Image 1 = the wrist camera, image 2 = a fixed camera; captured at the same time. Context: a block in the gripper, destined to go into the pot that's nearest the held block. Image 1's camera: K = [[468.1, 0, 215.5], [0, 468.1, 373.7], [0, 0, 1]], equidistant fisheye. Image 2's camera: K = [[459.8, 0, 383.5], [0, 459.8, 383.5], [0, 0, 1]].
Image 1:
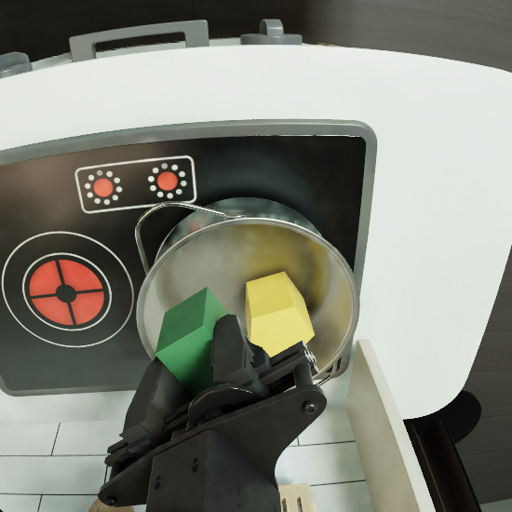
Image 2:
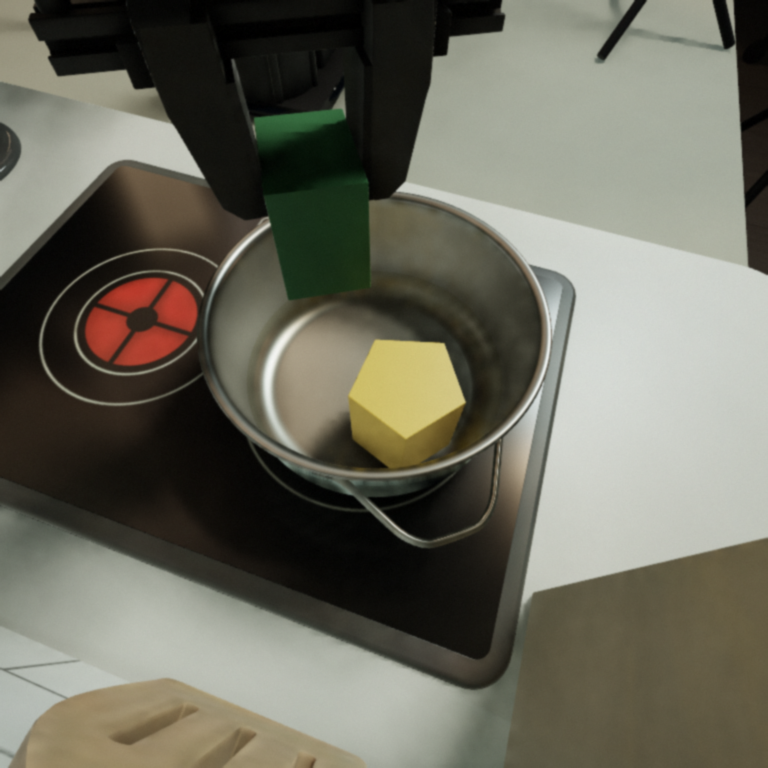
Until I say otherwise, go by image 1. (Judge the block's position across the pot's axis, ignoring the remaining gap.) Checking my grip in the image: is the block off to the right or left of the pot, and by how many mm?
Left, 22 mm

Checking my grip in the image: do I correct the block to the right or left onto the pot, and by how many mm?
Right, 22 mm

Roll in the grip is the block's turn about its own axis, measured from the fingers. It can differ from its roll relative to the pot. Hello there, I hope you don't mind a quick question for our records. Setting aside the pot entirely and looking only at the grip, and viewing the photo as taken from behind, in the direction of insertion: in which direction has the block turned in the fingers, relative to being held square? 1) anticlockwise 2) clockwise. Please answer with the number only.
2

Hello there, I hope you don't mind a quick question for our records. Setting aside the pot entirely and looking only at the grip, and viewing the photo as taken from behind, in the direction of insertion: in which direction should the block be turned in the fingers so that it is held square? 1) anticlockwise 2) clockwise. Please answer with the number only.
1

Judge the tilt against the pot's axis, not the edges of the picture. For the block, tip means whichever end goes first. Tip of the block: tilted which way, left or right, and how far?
2.6° to the right

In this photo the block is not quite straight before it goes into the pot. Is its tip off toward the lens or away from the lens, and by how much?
Away from the lens, 5.3°

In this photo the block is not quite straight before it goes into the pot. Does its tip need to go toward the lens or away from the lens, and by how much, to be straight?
Toward the lens, 5.3°

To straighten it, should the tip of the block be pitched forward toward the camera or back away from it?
The tip should be pitched forward toward the camera.

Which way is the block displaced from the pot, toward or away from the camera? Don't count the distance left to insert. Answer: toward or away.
toward

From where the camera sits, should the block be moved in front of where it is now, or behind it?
behind

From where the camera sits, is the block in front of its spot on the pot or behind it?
in front
